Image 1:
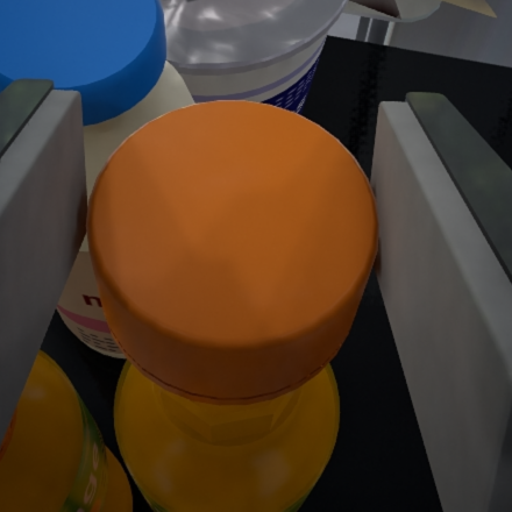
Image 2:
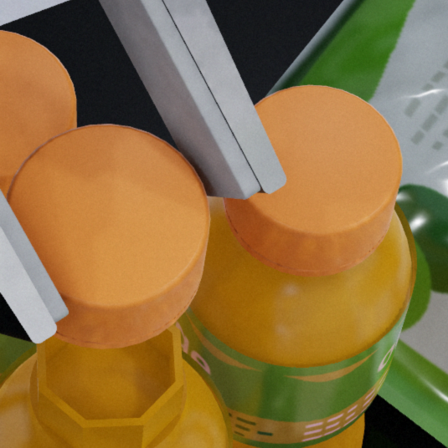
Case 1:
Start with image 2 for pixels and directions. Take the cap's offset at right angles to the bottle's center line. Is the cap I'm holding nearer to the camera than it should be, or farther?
It's farther than it should be.
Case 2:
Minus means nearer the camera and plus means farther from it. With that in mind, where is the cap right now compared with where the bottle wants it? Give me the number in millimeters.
+2.4 mm
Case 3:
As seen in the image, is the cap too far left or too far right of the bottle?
Too far left
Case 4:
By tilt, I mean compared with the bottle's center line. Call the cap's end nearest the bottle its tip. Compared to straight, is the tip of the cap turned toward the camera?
No
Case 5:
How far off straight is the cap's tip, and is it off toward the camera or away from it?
3°, away from the camera
